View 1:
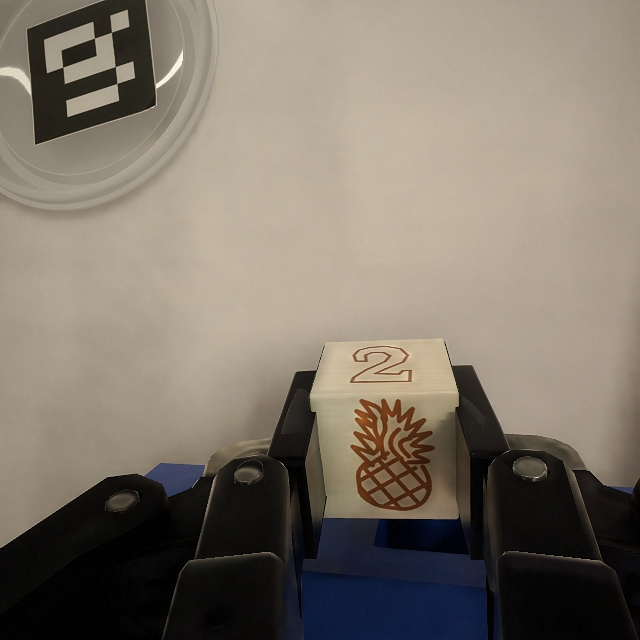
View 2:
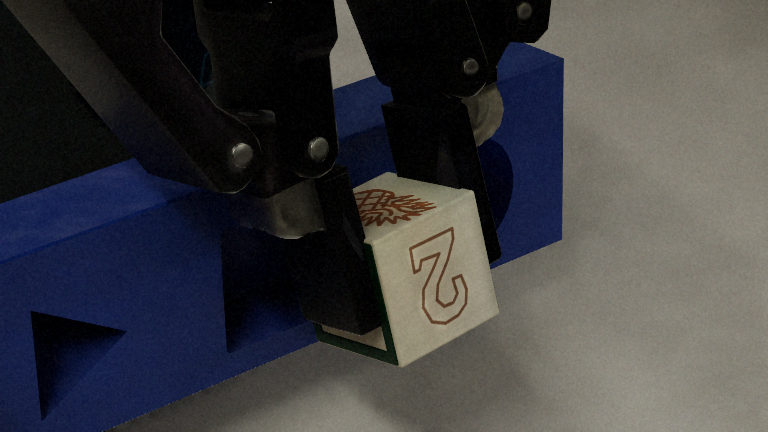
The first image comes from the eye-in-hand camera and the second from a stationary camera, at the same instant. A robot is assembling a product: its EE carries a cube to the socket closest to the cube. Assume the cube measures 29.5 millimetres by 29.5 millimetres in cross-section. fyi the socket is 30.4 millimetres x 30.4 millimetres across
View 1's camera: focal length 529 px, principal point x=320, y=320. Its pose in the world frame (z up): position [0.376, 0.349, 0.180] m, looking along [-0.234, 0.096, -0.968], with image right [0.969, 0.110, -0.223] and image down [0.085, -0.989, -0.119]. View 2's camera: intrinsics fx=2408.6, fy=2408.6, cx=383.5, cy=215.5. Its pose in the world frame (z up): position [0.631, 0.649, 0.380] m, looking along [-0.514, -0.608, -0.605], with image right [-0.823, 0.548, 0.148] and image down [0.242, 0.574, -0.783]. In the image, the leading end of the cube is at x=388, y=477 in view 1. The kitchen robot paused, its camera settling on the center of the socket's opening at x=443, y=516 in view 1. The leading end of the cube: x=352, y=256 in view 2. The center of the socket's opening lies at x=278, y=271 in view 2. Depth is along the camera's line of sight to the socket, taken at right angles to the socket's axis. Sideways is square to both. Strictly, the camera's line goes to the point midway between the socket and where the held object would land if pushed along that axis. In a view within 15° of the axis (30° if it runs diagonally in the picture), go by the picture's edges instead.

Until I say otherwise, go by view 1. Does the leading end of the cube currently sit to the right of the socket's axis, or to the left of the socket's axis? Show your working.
Leading end at x=388, y=477, socket at x=443, y=516
Gap along the axis ≈ 10.8 mm
Pushed straight in, it lands at x=389, y=520
Its miss has a component of 53.6 px to the left
Scale that way ≈ 4.23 px/mm
Offset = 53.6 / 4.23 = 12.7 mm
Answer: Left
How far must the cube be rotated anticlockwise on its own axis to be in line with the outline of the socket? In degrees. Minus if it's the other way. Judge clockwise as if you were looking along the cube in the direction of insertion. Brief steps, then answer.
Across its leading end, its midline runs from x=327, y=477 to x=452, y=478
Matched to the socket, that would run from x=327, y=474 to x=452, y=481
So it's rolled about 5° anticlockwise
Answer: -5
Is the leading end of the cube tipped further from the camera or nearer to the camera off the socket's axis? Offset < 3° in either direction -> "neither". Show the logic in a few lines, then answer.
Leading end at x=388, y=477
20 mm back along its center line: x=384, y=402
If it were straight, that would be at x=386, y=396
The difference has a component of 4.7 px nearer to the camera
At about 1.31 px/mm, that's 4.7 / 1.31 = 3.6 mm
Its tail end leans asin(3.6 / 20) = 10° that way, so its leading end points further from the camera
Answer: Further
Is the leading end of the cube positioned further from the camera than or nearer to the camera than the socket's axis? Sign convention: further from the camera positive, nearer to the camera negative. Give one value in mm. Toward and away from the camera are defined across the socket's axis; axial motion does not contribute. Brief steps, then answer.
View 1: leading end at x=388, y=477, socket at x=443, y=516
View 2: leading end at x=352, y=256, socket at x=278, y=271
Let g be the gap along the axis, d the offset away from view 1's camera, and s the offset to the right in view 1
s ≈ -12.7 mm
In view 1 it looks 7.8 mm out along the axis: 0.88 g + 0.48 d + 0.02 s = 7.8
In view 2 it looks -10.9 mm across the axis (down is positive): 0.72 d + 0.69 s = -10.9
Solving: g = 10.8 mm, d = -3.0 mm
Answer: -3.0
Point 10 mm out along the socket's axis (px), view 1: x=442, y=477
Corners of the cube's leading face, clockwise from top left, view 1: x=332, y=444, x=445, y=443, x=460, y=520, x=319, y=519
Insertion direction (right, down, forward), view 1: [0.05, 0.99, 0.14]
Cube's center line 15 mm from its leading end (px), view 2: x=395, y=267
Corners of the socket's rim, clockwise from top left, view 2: x=219, y=230, x=329, y=190, x=333, y=310, x=227, y=354
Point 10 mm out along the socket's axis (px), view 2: x=306, y=287
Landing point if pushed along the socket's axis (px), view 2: x=321, y=240
